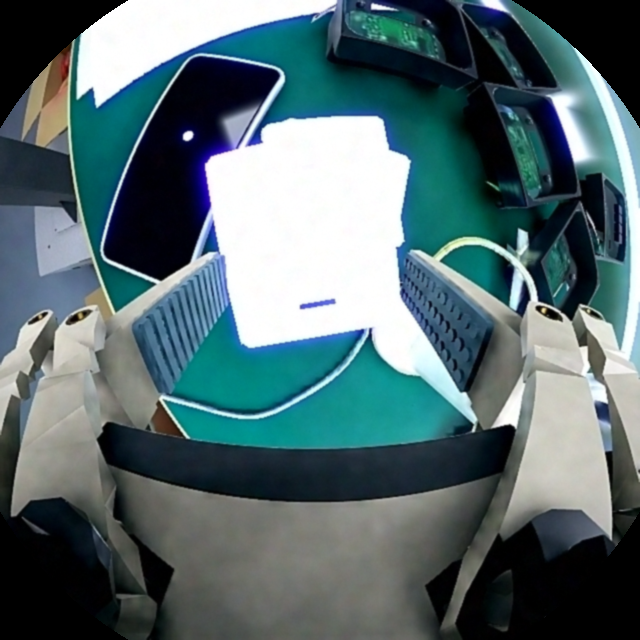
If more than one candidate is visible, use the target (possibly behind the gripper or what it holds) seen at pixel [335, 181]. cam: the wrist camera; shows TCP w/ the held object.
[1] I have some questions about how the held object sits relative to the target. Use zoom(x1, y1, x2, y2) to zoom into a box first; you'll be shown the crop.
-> zoom(70, 30, 450, 410)
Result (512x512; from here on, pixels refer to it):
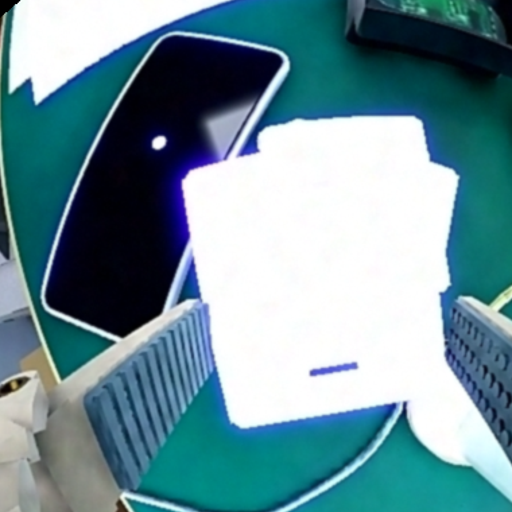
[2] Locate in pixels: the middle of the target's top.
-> (358, 204)
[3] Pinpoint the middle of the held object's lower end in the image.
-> (318, 278)
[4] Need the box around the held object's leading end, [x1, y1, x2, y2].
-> [185, 156, 445, 408]
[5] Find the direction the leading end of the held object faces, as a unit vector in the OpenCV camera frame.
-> [-0.06, -0.30, 0.95]
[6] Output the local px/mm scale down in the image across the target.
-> 2.4
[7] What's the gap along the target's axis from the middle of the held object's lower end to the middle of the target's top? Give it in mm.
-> 36.4 mm
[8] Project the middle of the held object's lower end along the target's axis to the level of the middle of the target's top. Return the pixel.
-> (312, 281)
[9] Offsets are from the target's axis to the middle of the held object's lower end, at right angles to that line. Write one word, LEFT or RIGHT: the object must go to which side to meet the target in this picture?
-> RIGHT
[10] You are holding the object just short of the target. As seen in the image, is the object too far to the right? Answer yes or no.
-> No
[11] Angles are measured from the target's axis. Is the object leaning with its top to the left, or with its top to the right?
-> Top to the left
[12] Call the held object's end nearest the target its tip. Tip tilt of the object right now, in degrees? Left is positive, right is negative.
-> -3°
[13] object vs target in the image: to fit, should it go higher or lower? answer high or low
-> high
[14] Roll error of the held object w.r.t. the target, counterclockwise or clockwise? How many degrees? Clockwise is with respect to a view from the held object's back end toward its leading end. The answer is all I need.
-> 0°
